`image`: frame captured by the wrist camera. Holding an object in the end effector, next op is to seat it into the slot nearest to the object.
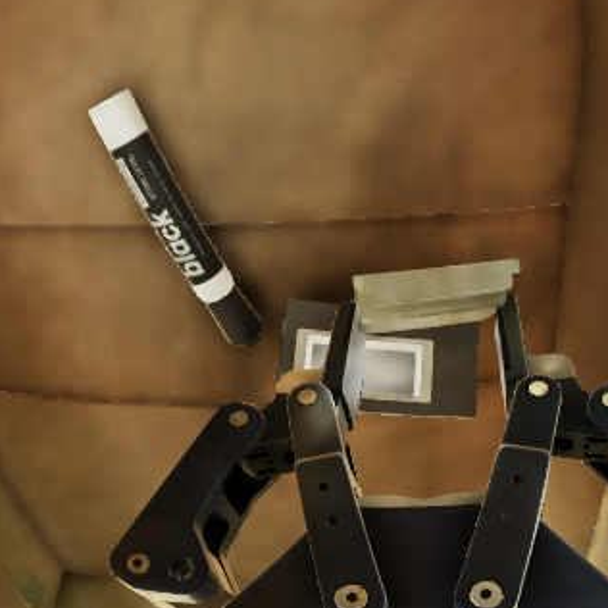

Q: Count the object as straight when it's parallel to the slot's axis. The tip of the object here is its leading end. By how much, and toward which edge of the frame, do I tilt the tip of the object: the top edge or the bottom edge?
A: 14.8° toward the bottom edge

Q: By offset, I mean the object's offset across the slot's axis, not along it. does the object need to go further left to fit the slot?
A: yes

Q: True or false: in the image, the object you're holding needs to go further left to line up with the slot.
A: True

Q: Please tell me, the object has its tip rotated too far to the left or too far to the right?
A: Too far to the left.

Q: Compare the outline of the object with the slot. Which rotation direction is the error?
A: Counterclockwise

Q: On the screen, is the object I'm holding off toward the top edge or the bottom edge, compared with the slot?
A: top

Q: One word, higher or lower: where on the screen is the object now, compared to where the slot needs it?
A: higher
